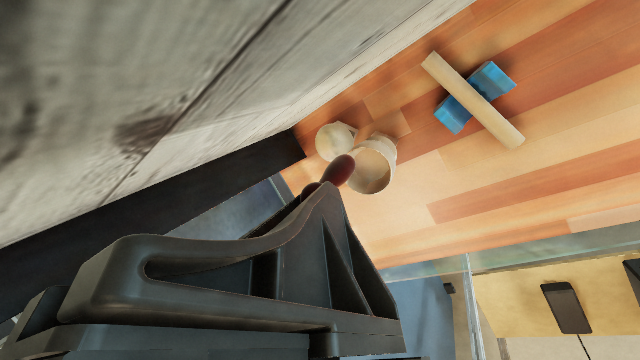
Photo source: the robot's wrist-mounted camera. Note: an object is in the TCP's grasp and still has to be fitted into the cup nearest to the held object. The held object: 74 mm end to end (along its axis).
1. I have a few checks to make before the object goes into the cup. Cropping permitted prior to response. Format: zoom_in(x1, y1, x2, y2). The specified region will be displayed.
zoom_in(260, 60, 410, 210)
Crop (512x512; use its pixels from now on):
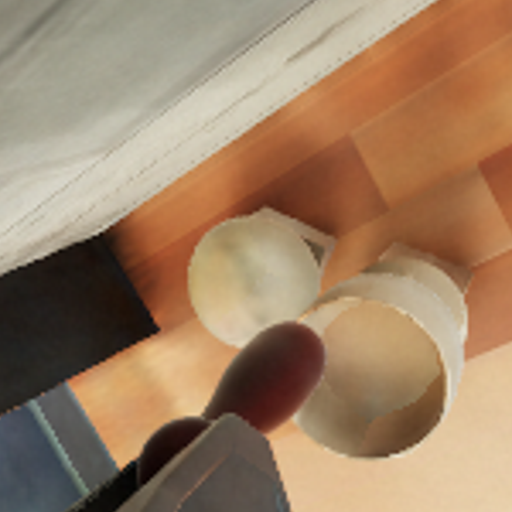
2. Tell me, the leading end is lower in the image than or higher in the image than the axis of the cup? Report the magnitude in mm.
higher, 15 mm
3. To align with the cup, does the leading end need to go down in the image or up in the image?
down
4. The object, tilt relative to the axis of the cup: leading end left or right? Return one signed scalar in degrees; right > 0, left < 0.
-1
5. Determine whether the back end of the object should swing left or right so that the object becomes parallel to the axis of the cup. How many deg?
left, 1 degree
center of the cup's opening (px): (359, 382)
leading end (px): (293, 354)
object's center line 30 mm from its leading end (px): (252, 399)
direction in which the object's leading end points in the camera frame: [0.37, -0.37, 0.85]
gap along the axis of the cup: 25 mm
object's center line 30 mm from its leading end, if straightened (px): (249, 401)
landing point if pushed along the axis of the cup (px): (321, 323)
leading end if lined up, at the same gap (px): (334, 419)
